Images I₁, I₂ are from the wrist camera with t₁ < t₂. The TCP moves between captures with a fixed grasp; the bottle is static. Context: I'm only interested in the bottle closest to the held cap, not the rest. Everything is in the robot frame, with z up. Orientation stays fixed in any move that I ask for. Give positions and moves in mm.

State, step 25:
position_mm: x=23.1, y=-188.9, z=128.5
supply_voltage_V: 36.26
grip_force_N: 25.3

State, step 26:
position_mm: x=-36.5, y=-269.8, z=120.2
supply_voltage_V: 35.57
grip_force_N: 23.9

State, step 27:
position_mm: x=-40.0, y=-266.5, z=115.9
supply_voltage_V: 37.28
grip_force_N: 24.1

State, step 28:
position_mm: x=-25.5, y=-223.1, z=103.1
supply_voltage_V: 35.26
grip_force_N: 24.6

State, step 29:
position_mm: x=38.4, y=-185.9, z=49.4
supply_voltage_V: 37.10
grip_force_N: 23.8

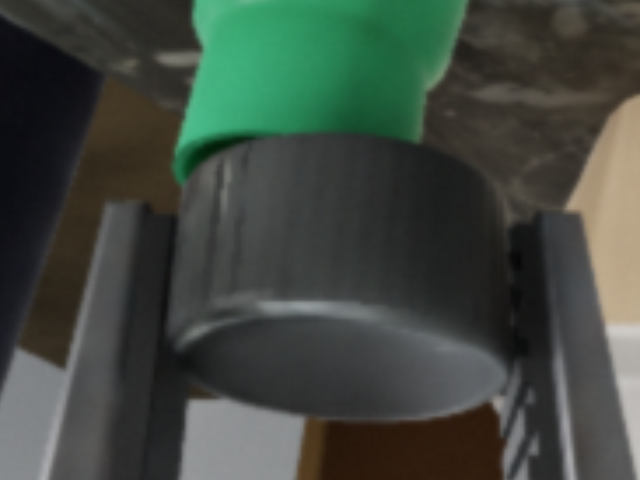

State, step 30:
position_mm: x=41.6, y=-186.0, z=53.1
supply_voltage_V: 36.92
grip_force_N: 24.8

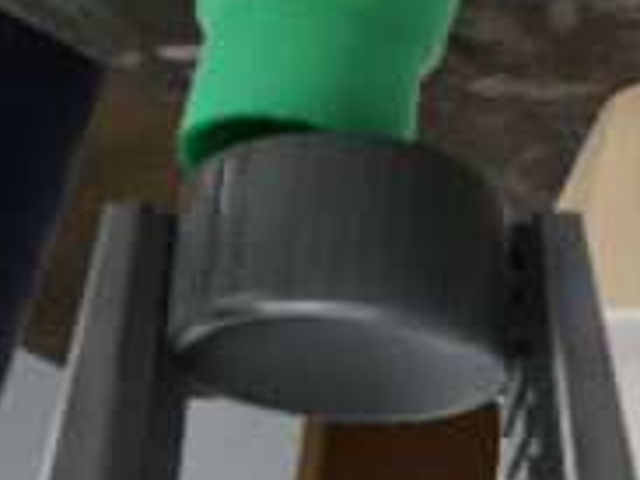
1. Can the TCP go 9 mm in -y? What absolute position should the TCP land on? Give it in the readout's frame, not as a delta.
x=41.6, y=-195.0, z=53.1
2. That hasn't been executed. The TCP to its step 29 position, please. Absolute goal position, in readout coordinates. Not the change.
x=38.4, y=-185.9, z=49.4
